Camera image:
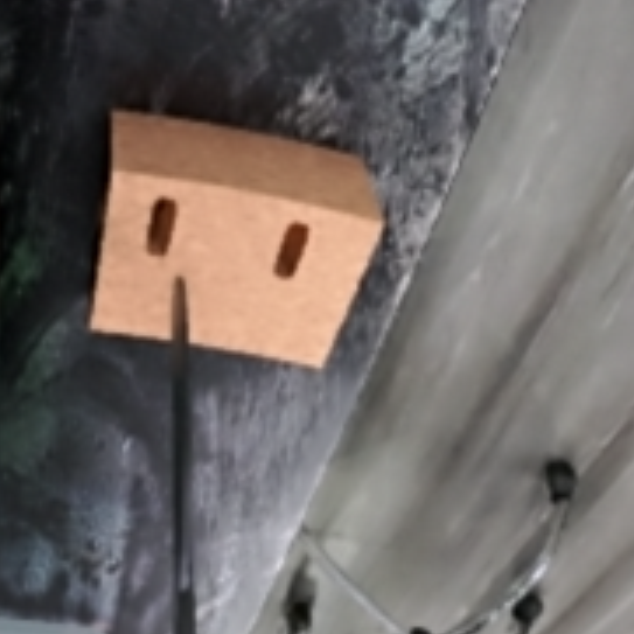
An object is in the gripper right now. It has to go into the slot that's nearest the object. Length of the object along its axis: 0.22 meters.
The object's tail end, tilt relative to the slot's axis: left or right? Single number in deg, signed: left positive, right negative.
+0.4
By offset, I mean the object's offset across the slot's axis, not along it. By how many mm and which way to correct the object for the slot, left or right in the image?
3.3 mm left
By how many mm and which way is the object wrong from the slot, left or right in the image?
3.3 mm right
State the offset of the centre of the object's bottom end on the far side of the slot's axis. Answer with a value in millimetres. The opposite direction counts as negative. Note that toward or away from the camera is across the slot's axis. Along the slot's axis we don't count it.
-1.3
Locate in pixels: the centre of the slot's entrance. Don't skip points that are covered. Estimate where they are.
(161, 227)
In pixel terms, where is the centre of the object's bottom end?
(177, 283)
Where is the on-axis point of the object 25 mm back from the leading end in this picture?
(179, 343)
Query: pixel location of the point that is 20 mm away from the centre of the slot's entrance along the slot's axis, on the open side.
(163, 267)
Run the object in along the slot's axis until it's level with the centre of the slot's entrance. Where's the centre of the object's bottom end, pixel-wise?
(173, 224)
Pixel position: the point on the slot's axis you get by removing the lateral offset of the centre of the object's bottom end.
(164, 286)
